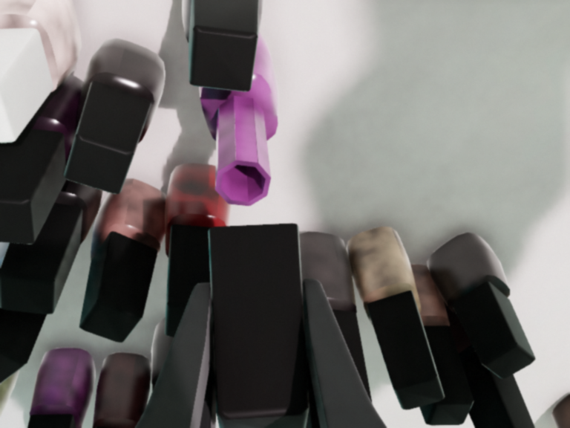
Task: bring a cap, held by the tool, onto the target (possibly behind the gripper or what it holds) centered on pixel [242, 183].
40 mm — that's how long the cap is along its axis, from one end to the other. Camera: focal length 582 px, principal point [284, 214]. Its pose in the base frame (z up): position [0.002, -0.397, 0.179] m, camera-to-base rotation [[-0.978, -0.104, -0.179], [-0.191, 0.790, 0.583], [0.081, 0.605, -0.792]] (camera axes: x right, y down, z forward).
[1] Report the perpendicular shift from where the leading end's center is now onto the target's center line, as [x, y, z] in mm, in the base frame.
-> [1.9, 0.7, 0.0]
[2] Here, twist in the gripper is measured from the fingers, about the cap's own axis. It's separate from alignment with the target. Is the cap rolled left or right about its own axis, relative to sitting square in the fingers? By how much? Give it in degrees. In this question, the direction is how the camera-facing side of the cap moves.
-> 1° right
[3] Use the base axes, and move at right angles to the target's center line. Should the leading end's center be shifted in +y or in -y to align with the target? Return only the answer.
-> +y
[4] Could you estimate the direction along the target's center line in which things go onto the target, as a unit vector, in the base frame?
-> [0.00, 0.00, -1.00]
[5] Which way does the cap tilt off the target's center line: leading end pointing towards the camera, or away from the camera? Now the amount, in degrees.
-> 16° towards
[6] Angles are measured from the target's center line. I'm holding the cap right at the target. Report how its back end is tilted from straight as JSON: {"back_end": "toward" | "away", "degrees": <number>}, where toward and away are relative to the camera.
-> {"back_end": "away", "degrees": 16}
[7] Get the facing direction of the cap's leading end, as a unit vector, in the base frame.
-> [0.05, -0.26, -0.96]
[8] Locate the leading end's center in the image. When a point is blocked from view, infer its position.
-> [254, 250]
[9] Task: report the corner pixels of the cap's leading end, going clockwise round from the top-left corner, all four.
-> [207, 227], [299, 222], [295, 270], [214, 274]
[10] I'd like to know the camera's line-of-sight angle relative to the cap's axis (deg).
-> 56
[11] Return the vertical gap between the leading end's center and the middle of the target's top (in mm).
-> 28
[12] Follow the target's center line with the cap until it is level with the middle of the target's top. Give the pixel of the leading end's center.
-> [250, 182]
